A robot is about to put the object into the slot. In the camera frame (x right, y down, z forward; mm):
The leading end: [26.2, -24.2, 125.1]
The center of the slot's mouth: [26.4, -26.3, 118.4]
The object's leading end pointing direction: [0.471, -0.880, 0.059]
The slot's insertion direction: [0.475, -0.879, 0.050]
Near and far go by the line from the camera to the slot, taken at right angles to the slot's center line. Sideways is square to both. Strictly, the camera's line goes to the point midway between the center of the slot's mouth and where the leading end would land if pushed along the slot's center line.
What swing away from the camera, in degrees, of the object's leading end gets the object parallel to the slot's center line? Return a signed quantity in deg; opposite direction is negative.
0
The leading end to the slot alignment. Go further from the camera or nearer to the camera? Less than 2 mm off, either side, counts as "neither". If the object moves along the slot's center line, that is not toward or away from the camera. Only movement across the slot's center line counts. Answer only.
nearer
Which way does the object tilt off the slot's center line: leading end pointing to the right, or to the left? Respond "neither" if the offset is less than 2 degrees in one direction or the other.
neither
